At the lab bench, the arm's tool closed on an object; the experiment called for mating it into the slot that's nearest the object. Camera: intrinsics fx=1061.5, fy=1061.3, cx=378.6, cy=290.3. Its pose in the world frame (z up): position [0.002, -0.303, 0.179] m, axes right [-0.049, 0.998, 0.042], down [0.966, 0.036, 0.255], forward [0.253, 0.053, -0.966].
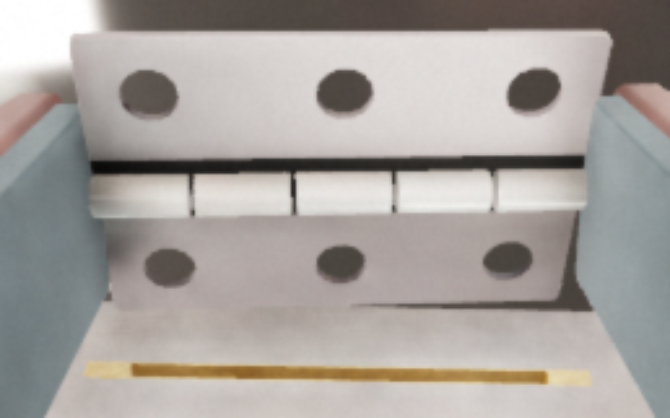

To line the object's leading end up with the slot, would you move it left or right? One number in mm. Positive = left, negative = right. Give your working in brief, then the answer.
Leading end at (340, 302), slot at (340, 373)
Gap along the axis ≈ 12.3 mm
Pushed straight in, it lands at (338, 372)
Its miss has a component of 2.2 px left
Scale that way ≈ 8.41 px/mm
Offset = 2.2 / 8.41 = 0.3 mm
Answer: -0.3
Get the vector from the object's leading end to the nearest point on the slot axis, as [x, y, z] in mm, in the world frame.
[0.1, 0.3, 0.2]
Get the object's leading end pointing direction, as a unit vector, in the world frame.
[0.89, 0.02, -0.46]
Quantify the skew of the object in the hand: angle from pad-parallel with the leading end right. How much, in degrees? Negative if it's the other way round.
-2
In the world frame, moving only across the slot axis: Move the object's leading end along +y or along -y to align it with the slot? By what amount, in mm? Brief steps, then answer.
Move right ≈ 0.3 mm, along [-0.01, 1.00, 0.01]
Move to the far side ≈ -0.2 mm, along [-0.53, 0.01, -0.85]
y: 0.3 × 1.0 + -0.2 × 0.01 = 0.3 mm
Answer: +y, 0.3 mm
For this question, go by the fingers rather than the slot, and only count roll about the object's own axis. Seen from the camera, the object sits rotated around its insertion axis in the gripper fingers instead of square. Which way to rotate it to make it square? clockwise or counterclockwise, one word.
clockwise
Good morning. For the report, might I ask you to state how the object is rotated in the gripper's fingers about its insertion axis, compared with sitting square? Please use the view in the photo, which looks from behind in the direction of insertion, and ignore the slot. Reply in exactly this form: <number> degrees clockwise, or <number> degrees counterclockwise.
2 degrees counterclockwise
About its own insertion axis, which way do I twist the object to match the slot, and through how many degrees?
Clockwise, through 4 degrees.
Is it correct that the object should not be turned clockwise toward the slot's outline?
No
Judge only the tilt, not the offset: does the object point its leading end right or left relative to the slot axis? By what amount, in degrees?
0 deg
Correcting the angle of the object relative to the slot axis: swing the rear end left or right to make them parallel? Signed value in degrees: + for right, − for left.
0
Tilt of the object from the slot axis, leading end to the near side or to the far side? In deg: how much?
Near side, 4 deg
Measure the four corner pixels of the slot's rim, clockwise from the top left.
(130, 363), (547, 370), (549, 384), (127, 376)
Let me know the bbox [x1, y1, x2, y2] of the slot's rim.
[127, 363, 549, 384]
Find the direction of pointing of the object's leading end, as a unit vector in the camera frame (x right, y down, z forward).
[-0.04, 0.74, 0.67]
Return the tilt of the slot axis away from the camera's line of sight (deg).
39 deg
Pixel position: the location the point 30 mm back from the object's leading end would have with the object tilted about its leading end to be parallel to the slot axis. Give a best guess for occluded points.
(345, 76)
